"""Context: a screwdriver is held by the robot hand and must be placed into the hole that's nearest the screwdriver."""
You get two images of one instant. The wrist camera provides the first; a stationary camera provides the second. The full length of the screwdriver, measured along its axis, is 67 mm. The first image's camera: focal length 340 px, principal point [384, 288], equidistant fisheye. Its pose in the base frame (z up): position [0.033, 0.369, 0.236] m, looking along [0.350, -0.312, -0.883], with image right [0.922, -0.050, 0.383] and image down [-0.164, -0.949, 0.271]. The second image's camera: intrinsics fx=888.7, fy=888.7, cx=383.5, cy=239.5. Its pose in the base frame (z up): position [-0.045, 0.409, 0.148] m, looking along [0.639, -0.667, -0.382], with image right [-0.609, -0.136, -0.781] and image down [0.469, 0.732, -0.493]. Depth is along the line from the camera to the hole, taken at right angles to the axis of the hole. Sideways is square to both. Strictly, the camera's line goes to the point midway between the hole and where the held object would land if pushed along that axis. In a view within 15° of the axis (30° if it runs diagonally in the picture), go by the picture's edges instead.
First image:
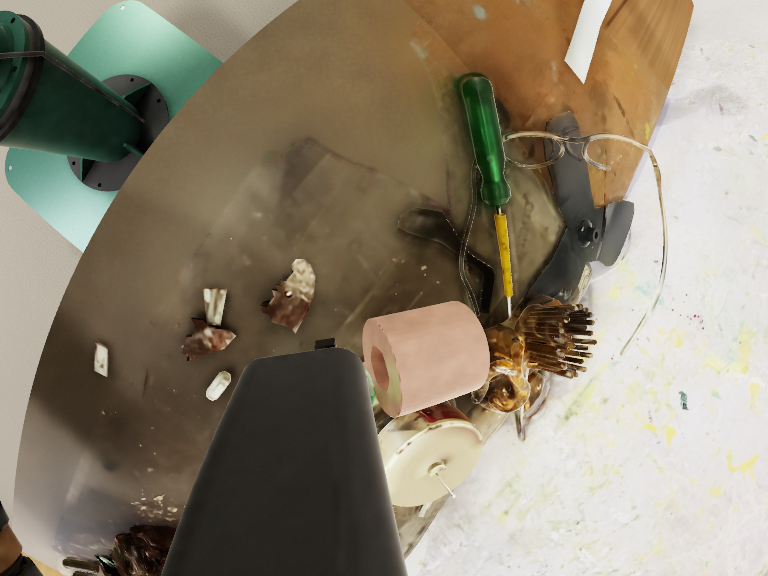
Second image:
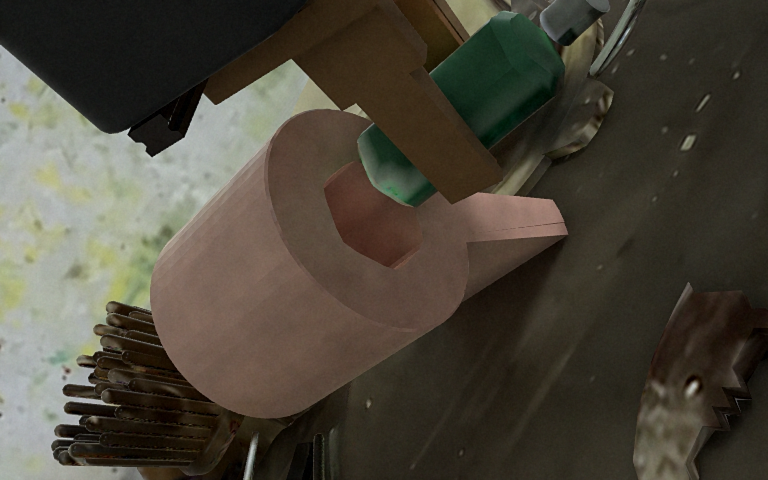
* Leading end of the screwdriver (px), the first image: [372, 384]
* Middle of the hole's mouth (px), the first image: [379, 368]
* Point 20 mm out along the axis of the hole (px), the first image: [348, 376]
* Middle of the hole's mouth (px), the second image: [375, 213]
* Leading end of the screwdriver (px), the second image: [387, 172]
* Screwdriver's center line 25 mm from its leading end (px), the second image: [457, 112]
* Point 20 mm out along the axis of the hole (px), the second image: [426, 171]
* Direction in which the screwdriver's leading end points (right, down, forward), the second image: [-0.64, 0.51, 0.57]
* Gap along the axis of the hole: 6.4 mm
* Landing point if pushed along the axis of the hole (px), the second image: [372, 185]
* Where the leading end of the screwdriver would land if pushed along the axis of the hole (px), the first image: [381, 382]

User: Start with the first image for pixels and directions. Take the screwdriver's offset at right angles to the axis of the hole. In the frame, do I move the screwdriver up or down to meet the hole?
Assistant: up

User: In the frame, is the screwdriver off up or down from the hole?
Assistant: down

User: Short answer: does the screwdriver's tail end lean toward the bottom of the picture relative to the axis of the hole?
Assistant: Yes

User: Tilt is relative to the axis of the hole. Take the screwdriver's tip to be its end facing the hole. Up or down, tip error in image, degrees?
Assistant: Up 3°

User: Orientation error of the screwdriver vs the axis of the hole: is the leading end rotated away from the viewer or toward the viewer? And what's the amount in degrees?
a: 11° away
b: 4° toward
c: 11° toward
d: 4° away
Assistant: b

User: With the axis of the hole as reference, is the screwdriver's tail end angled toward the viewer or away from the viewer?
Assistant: Away
